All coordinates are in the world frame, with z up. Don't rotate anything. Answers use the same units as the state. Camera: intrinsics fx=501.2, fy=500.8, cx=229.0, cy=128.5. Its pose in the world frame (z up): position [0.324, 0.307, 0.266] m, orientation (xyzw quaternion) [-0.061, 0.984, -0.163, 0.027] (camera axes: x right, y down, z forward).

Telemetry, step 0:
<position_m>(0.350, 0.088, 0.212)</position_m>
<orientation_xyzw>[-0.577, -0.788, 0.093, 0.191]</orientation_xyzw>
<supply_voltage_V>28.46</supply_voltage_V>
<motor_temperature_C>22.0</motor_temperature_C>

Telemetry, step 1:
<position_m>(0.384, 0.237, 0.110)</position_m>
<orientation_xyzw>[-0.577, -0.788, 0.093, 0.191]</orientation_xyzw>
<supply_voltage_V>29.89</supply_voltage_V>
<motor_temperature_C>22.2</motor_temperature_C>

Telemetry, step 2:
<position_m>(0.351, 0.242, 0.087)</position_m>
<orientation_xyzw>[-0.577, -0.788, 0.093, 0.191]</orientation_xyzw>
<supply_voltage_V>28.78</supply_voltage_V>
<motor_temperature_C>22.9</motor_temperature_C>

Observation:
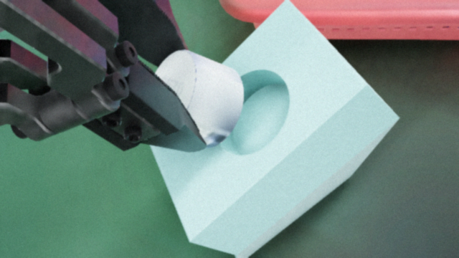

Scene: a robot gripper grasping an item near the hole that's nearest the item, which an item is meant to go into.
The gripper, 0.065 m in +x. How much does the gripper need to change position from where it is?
(0.065, 0.000, 0.000)
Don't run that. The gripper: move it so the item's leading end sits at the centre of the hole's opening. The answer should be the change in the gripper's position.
(-0.013, 0.000, 0.001)
